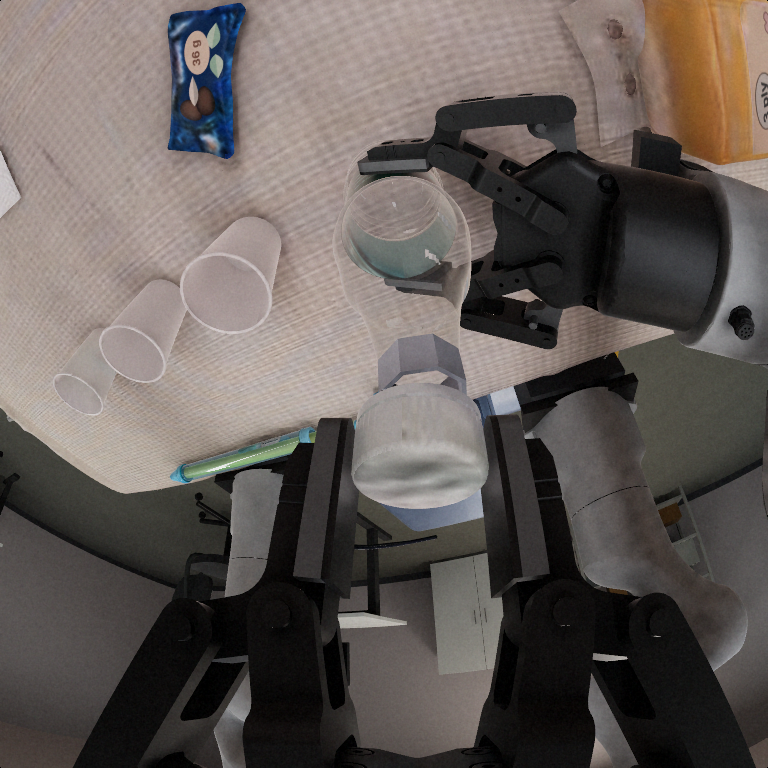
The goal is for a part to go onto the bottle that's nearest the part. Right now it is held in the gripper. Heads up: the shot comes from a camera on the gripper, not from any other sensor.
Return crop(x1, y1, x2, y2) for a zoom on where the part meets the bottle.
crop(290, 320, 510, 540)
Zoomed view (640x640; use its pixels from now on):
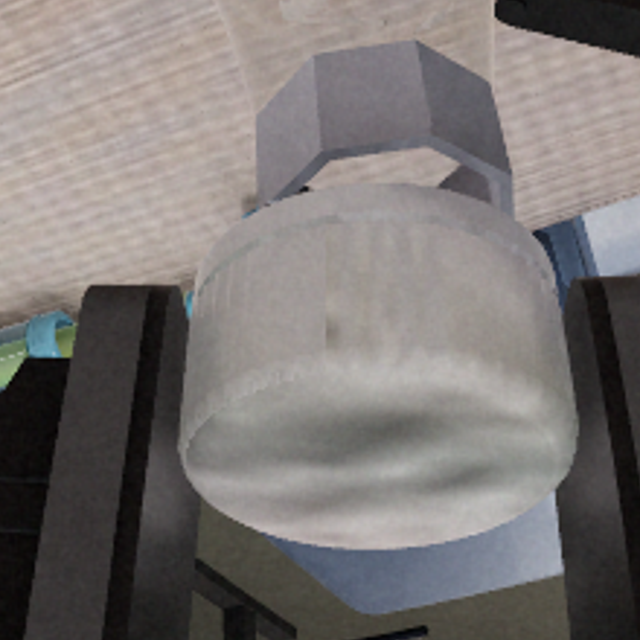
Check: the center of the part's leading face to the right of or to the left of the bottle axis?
Left
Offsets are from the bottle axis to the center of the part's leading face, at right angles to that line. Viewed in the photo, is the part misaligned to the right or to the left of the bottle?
Left
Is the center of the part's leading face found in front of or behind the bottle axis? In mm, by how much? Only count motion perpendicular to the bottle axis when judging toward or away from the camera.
In front, 5.3 mm
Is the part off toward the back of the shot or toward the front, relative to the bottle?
Toward the front
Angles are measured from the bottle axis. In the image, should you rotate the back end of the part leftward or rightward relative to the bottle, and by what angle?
Rightward, 3.9°
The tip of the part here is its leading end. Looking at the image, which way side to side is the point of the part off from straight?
Right
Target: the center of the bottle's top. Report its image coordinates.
(391, 230)
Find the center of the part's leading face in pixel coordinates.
(375, 303)
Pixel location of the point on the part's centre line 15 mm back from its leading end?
(378, 456)
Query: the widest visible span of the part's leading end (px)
360 px
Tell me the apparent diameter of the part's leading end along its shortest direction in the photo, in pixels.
215 px
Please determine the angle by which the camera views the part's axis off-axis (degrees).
53.9°
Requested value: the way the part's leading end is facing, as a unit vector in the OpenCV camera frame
[0.03, -0.74, 0.67]
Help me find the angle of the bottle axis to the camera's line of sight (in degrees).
50.5°
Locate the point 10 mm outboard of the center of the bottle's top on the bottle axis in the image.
(402, 313)
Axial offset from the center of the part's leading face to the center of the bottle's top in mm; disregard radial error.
12.3 mm
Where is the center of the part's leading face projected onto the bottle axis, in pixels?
(404, 333)
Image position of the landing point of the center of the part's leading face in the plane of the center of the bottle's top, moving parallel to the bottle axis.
(362, 197)
